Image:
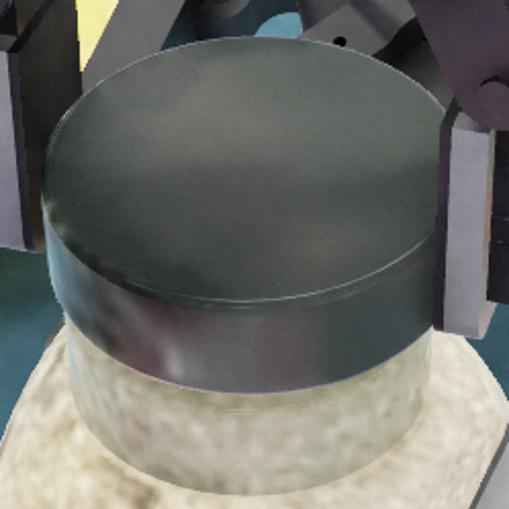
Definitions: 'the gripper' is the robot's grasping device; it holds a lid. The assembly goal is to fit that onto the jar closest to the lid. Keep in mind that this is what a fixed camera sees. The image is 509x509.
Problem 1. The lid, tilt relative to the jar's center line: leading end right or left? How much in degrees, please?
right, 1 degree

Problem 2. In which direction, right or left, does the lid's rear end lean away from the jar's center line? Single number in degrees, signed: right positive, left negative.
-1

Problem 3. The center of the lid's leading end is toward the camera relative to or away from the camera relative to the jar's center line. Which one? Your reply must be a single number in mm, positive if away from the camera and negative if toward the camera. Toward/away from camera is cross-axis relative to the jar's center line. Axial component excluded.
1.3

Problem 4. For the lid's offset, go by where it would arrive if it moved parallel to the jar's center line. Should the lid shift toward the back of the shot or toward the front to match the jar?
Toward the front

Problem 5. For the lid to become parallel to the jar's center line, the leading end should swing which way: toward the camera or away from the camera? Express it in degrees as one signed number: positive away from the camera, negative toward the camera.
-1

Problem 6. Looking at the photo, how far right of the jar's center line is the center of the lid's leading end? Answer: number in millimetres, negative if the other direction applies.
1.1

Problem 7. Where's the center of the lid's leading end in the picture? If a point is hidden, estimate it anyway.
(255, 253)

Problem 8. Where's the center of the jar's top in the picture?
(248, 284)

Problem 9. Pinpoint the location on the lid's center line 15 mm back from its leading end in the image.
(252, 175)

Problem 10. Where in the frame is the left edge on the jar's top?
(61, 285)

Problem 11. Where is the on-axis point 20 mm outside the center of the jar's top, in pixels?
(247, 178)

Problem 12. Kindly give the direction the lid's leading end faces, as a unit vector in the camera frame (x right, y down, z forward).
[0.05, 0.76, 0.65]

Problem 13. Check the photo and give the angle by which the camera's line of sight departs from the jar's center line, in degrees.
49 degrees

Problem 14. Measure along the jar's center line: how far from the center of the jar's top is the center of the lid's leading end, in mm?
4.9 mm

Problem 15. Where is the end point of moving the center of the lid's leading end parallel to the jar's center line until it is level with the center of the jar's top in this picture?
(255, 278)
